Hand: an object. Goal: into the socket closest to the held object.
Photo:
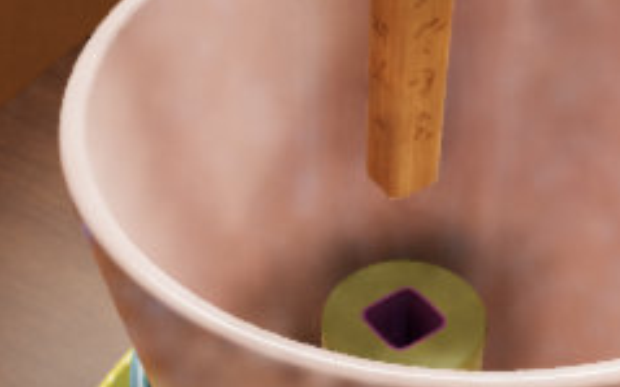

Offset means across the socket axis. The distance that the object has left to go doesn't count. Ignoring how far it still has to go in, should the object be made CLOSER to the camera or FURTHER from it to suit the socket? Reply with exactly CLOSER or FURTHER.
CLOSER
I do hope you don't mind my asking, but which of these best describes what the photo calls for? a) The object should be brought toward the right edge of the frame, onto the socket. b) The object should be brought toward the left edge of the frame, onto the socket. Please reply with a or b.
a
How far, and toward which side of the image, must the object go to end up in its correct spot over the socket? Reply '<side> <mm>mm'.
right 1.3mm
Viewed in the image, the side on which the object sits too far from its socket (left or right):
Left
